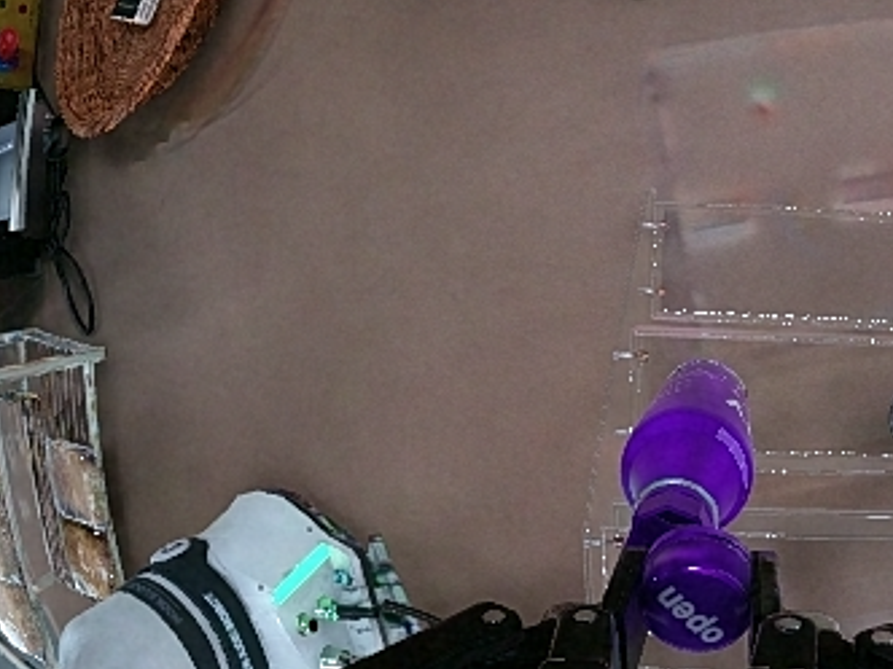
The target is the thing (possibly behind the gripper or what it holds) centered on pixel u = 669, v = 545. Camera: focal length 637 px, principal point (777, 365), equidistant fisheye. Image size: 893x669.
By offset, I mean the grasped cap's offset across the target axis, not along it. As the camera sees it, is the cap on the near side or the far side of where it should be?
the far side
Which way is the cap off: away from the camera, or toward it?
away
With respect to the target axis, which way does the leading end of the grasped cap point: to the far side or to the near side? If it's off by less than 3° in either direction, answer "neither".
near side
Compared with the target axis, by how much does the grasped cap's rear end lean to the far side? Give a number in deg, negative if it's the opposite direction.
8
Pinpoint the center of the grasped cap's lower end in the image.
(700, 571)
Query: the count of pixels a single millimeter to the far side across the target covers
3.3
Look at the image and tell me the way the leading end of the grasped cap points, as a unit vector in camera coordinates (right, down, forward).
[-0.03, -0.29, 0.96]
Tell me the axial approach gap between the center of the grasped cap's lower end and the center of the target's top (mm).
7.7 mm
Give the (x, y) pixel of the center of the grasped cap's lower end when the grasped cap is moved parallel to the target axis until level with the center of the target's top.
(701, 559)
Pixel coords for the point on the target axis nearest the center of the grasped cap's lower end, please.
(666, 558)
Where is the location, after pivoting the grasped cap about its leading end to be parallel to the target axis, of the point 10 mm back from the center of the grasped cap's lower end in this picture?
(698, 590)
